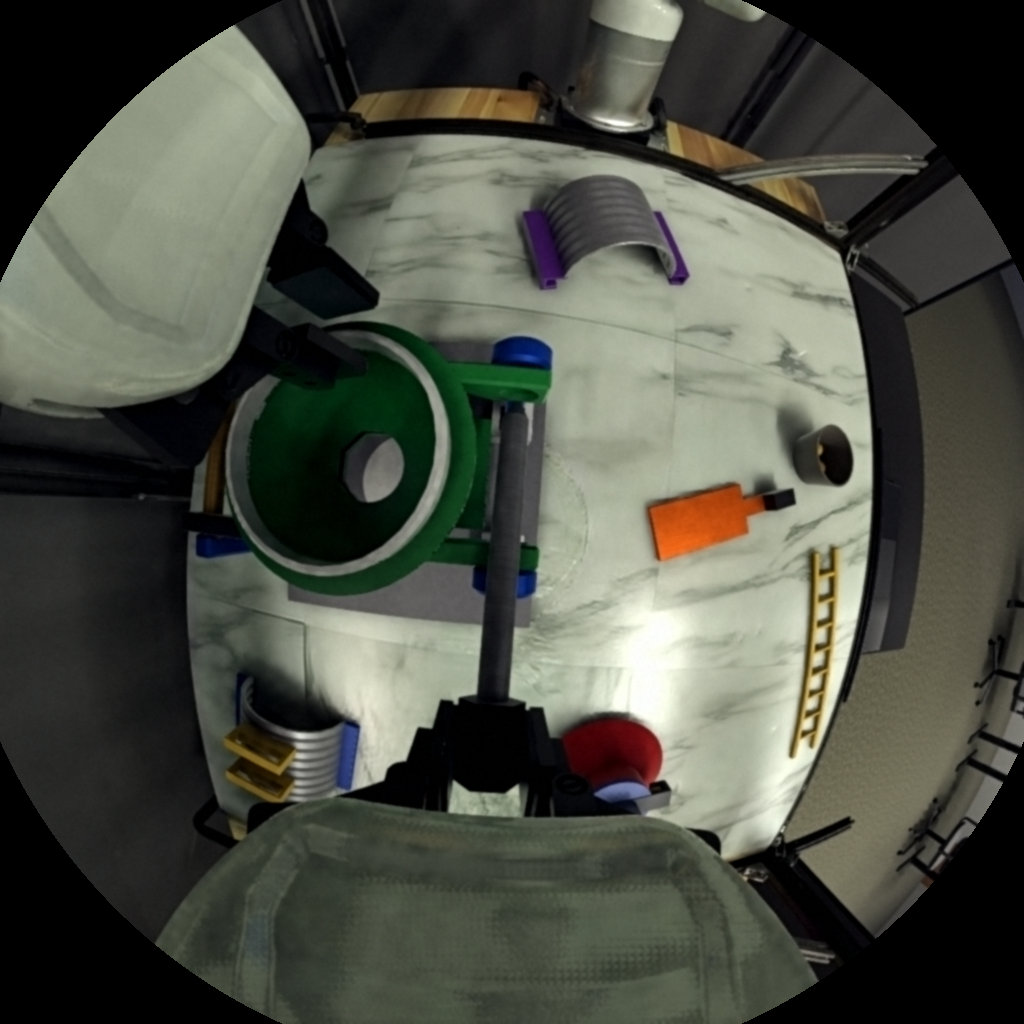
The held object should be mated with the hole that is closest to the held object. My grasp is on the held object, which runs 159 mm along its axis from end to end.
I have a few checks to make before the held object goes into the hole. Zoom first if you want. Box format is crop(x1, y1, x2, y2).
crop(460, 370, 580, 490)
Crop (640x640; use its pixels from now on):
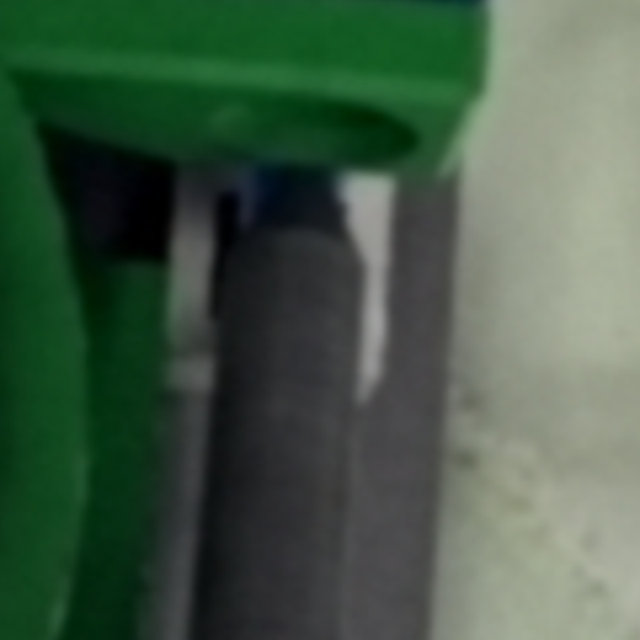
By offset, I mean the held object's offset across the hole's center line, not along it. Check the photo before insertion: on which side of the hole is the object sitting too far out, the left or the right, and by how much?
The left, 0.7 mm
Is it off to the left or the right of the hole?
left
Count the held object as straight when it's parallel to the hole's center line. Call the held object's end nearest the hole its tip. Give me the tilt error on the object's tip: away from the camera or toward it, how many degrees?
Away from the camera, 17°
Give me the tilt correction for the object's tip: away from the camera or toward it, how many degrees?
Toward the camera, 17°
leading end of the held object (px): (303, 175)
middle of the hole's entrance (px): (315, 131)
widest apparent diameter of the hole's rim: 190 px
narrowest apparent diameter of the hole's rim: 59 px
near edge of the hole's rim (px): (318, 100)
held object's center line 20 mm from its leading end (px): (286, 379)
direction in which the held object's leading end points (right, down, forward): [0.08, -0.95, 0.31]
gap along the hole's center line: 3.5 mm
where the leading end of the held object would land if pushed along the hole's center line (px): (306, 137)
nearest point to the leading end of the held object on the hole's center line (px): (312, 170)
